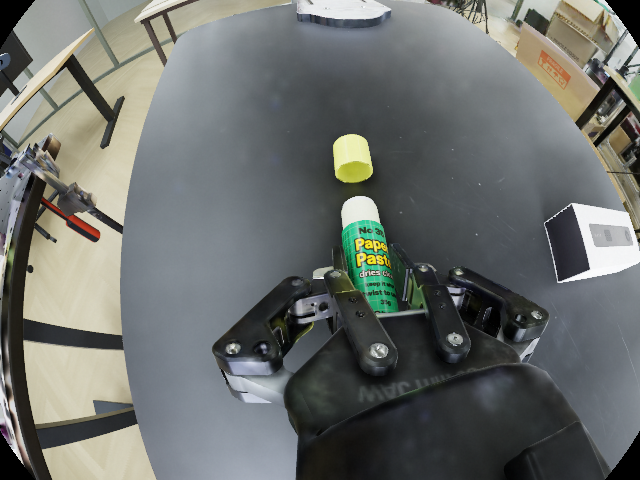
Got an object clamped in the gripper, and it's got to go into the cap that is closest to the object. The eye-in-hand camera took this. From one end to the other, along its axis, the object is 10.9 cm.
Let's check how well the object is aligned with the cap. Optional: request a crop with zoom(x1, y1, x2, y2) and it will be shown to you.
zoom(230, 70, 470, 310)
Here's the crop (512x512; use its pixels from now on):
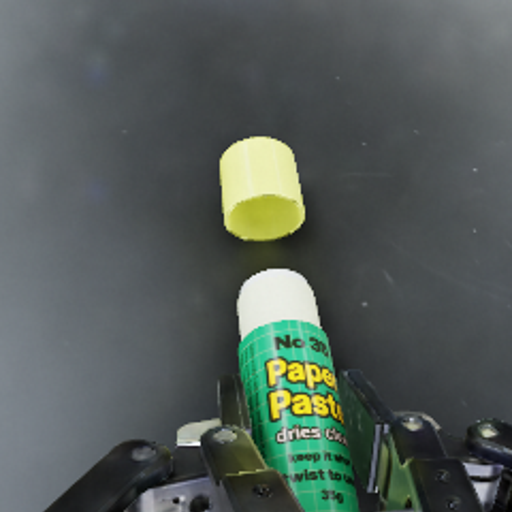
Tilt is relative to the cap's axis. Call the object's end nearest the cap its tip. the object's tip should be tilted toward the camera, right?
yes
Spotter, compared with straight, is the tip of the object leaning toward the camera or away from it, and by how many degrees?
Away from the camera, 13°
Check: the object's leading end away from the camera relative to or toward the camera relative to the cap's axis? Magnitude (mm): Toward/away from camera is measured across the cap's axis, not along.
Away, 4 mm
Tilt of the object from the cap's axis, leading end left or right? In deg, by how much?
Left, 2°
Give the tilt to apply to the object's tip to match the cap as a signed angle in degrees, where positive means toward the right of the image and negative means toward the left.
+2°
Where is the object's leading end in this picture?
(274, 291)
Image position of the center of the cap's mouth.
(264, 219)
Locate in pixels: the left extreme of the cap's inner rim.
(228, 223)
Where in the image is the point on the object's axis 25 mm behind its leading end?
(283, 348)
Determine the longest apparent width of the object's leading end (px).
69 px
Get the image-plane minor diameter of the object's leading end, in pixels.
45 px
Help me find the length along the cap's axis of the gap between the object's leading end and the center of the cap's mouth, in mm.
29 mm
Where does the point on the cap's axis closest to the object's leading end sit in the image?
(273, 287)
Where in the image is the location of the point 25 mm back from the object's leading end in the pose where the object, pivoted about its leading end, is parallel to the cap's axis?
(281, 357)
